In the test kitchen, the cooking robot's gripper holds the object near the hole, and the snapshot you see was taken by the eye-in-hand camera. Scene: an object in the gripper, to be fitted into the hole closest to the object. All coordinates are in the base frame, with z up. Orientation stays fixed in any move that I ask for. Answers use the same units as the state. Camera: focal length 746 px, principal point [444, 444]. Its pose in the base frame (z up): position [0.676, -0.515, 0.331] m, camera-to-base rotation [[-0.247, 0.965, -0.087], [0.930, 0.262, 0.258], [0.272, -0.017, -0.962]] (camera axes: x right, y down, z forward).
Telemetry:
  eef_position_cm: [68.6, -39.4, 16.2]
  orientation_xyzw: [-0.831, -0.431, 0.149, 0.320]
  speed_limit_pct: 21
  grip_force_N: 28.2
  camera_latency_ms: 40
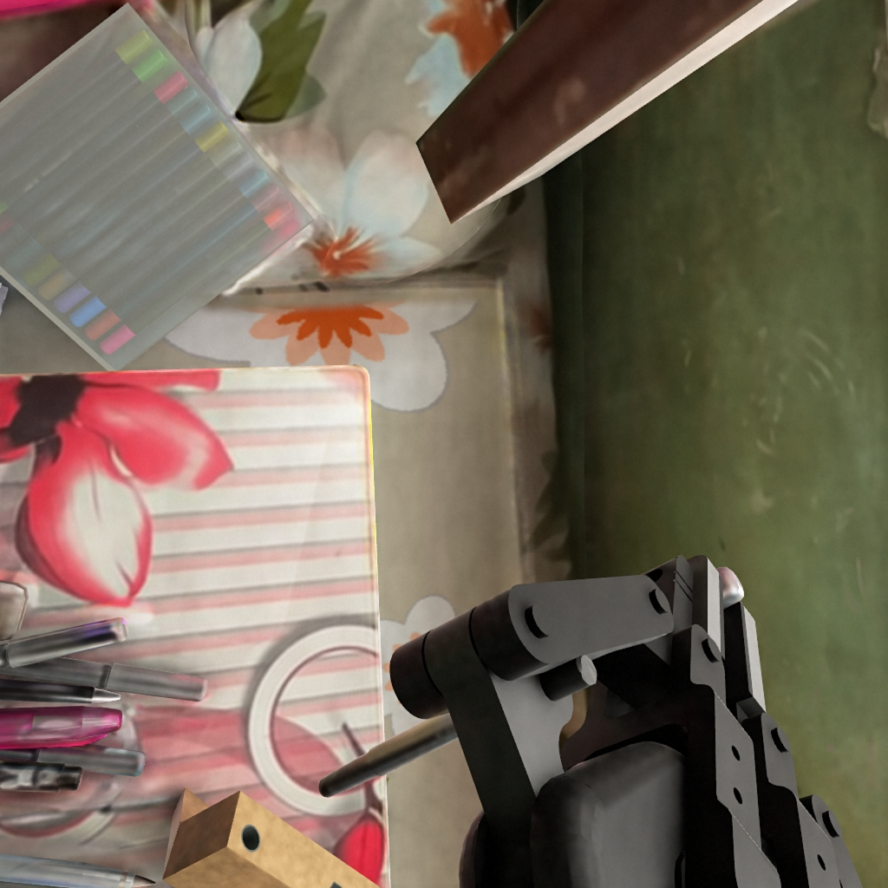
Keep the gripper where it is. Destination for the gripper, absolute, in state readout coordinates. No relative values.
[68.6, -39.4, 16.2]
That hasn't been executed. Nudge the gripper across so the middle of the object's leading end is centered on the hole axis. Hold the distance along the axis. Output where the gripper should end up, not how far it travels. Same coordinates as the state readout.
[68.8, -39.3, 16.4]
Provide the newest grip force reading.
28.2 N
